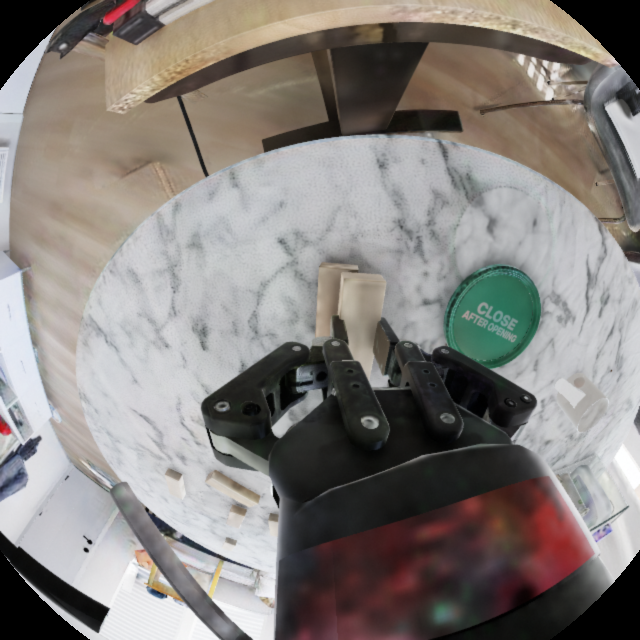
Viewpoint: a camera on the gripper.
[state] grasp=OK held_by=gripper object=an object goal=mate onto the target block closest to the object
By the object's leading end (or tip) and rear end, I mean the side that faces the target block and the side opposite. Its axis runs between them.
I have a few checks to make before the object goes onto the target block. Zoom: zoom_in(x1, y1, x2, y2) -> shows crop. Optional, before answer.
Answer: zoom_in(280, 230, 500, 450)
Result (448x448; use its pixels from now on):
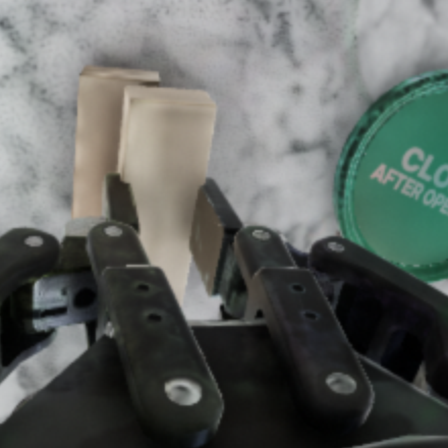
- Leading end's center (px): (152, 198)
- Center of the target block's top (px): (110, 189)
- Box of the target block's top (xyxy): [67, 73, 161, 287]
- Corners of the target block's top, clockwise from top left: (77, 73), (161, 80), (137, 287), (67, 280)
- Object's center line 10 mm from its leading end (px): (156, 213)
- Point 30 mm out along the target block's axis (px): (104, 233)
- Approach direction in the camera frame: [0.11, -0.41, 0.91]
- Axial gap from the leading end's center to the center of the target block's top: 3 mm
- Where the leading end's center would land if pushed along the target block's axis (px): (152, 195)
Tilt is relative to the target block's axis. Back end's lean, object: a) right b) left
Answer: a
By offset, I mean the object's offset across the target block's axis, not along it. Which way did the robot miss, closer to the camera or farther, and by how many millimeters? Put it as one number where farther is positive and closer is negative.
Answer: +1 mm
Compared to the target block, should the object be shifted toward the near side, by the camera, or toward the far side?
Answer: Toward the near side, 1 mm.
